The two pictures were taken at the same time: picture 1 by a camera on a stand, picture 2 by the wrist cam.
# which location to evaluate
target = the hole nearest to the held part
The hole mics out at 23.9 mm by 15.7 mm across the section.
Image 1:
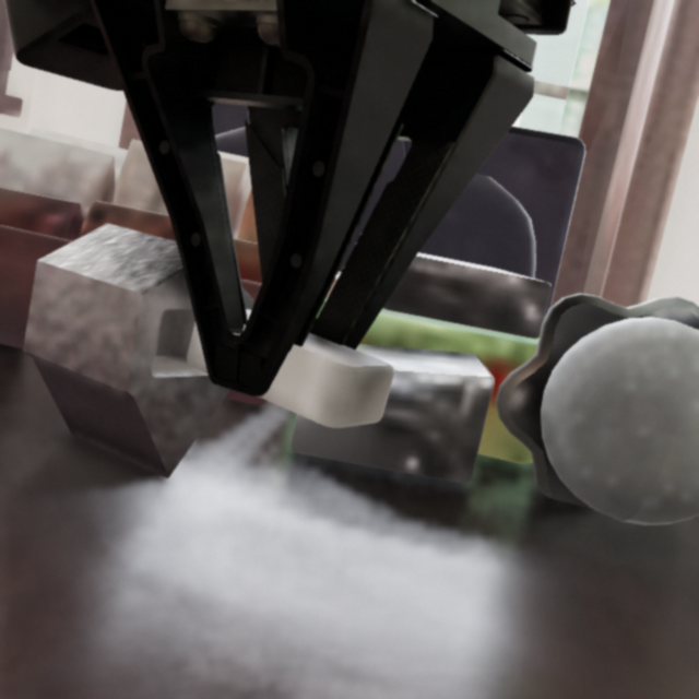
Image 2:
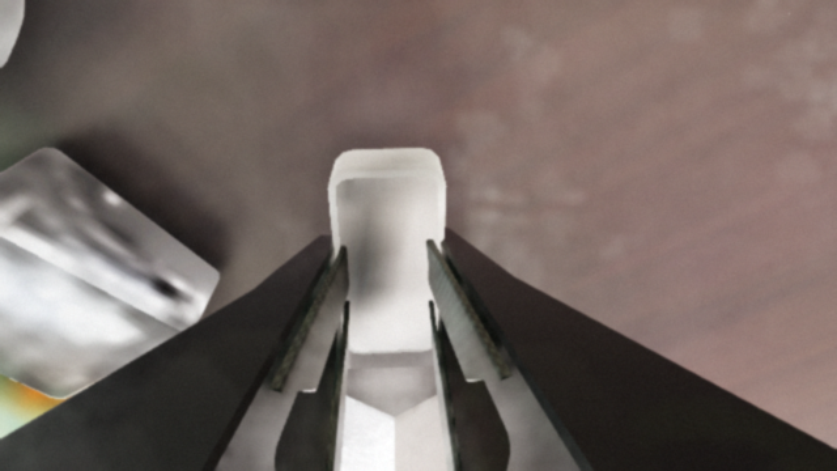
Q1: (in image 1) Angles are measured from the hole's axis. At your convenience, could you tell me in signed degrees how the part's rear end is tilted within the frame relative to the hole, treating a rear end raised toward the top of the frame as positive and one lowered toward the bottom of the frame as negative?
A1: -3.2°
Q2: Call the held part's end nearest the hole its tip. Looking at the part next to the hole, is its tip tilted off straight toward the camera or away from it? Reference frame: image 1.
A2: Its tip is tilted off toward the camera.
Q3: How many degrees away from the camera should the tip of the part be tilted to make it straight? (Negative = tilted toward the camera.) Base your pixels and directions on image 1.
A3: 2.1°
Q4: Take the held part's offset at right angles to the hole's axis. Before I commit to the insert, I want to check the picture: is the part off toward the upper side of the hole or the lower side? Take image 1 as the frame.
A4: It's off toward the upper side in the picture.
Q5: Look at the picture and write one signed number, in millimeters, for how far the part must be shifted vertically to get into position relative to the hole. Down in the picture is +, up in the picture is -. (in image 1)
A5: +3.5 mm
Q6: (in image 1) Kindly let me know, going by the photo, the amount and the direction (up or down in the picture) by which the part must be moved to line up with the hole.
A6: Down, 3.5 mm
